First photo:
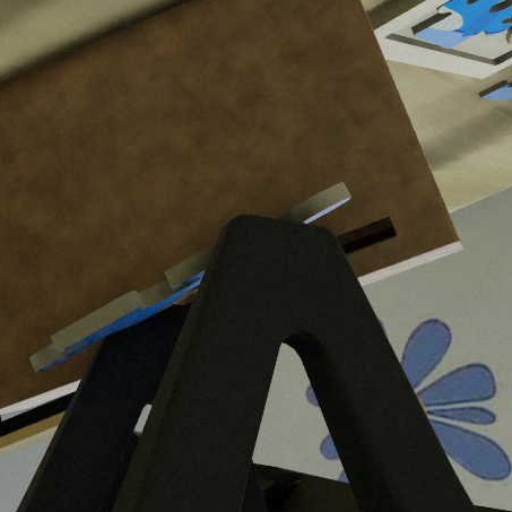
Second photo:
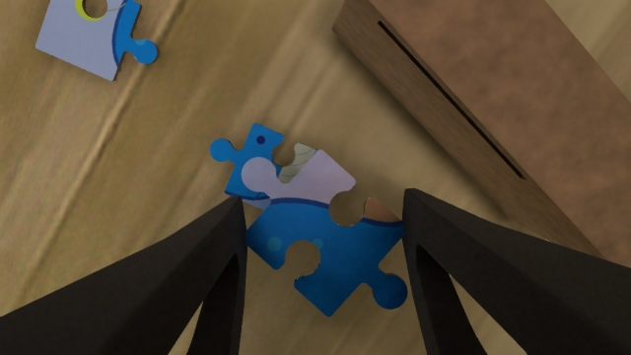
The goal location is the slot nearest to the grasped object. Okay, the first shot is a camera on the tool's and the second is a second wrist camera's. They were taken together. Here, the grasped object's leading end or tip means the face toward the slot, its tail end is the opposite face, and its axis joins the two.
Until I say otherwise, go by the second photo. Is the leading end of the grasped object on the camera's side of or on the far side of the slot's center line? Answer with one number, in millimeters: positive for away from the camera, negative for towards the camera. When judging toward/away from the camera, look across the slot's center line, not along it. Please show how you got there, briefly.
The second photo: leading end at [364, 188], slot at [454, 103]
The first photo: leading end at [217, 271], slot at [258, 276]
Let g be the gap along the axis, d the offset away from the second photo's camera, and s the offset downward in the second photo
s ≈ -0.5 mm
In the second photo it looks 29.3 mm out along the axis: 0.97 g + 0.23 d = 29.3
In the first photo it looks -0.1 mm across the axis (down is positive): -0.77 d + 0.64 s = -0.1
Solving: g = 30.3 mm, d = -0.3 mm
=> -0.3
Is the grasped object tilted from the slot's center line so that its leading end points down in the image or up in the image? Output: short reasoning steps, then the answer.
Leading end at [364, 188]
30 mm back along its center line: [285, 276]
If it were straight, that would be at [281, 269]
The difference has a component of 8.0 px down in the image
At about 3.94 px/mm, that's 8.0 / 3.94 = 2.0 mm
Its tail end leans asin(2.0 / 30) = 4° that way, so its leading end points up in the image
=> Up
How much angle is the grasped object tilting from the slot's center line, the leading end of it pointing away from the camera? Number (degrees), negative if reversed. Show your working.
If it were straight, the grasped object would be seen about 92° from end-on
It's seen about 87° from end-on
Its tail end leans 92 - 87 = 5° towards the camera, so its leading end points away from the camera
=> +5
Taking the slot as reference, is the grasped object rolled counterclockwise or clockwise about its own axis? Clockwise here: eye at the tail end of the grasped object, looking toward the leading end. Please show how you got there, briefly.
Across its leading end, its midline runs from [320, 148] to [409, 227]
Matched to the slot, that would run from [320, 148] to [406, 226]
So it's rolled about 8° counterclockwise
=> Counterclockwise
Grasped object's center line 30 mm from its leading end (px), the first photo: [149, 290]
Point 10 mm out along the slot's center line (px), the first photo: [245, 274]
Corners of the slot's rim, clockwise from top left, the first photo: [128, 314], [389, 216], [396, 235], [133, 333]
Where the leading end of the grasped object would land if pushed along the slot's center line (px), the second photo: [452, 101]
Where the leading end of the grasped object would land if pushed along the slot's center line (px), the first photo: [261, 276]
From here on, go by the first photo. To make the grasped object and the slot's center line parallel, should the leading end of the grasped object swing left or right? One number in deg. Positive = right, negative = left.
0
